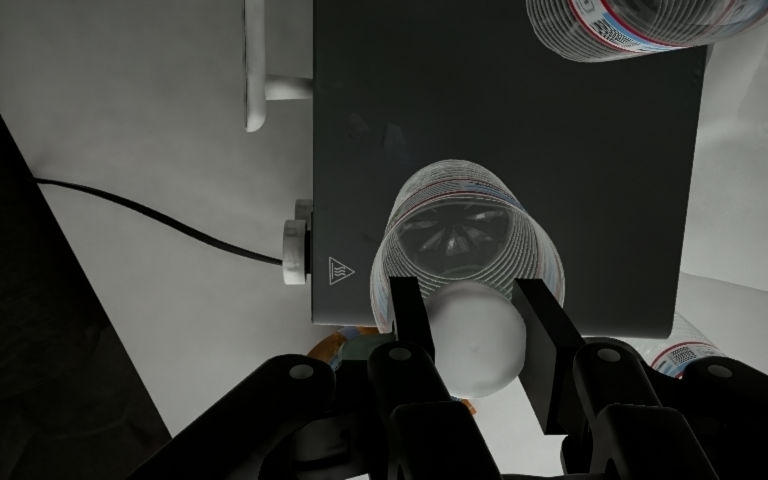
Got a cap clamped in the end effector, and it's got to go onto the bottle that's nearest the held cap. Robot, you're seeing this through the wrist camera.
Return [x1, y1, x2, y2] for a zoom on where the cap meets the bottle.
[360, 220, 620, 480]
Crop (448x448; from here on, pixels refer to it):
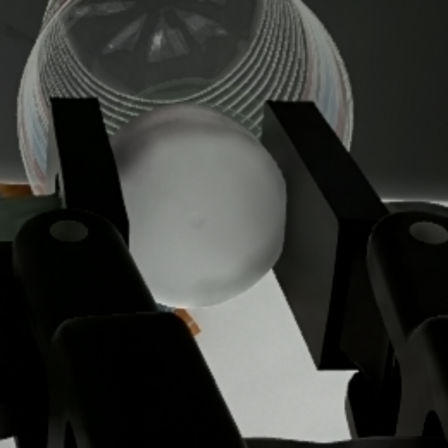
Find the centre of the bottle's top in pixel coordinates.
[195, 190]
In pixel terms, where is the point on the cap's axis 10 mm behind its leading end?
[194, 217]
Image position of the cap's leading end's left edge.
[89, 211]
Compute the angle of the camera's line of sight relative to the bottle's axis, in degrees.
21
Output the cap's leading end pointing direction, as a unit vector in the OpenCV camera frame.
[-0.06, -0.17, 0.98]
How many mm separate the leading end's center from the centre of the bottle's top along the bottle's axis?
12 mm
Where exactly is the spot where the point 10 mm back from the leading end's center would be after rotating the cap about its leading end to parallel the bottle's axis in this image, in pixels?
[184, 220]
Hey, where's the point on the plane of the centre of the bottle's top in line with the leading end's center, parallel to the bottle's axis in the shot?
[177, 166]
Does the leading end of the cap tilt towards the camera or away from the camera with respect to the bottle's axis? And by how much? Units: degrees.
1° away
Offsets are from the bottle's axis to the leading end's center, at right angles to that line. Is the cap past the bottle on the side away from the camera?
No
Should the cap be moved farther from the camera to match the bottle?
Yes
